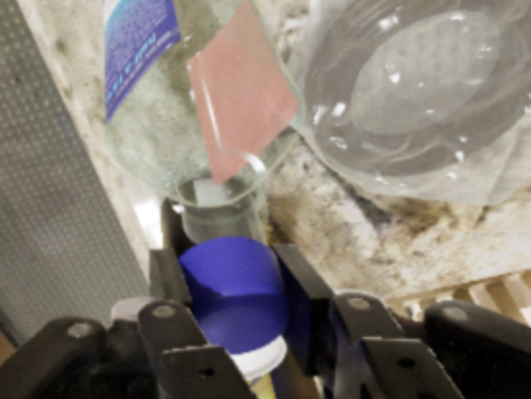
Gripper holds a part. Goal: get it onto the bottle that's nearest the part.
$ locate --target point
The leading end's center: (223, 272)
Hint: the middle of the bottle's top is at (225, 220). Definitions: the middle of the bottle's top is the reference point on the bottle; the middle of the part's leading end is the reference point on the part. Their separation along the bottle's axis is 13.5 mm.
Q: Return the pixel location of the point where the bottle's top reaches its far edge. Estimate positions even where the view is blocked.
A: (231, 248)
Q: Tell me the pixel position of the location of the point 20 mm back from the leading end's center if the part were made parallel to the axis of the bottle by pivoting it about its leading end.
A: (235, 330)
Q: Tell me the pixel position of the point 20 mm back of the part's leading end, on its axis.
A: (236, 330)
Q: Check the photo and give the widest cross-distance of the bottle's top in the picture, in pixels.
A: 87 px
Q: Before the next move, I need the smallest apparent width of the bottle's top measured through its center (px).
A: 60 px
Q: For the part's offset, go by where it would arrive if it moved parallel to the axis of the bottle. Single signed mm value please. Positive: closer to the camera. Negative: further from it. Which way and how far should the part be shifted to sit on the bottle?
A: 7
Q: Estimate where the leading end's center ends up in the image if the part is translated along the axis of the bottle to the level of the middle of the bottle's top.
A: (216, 238)
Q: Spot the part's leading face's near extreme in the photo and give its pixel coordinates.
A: (215, 237)
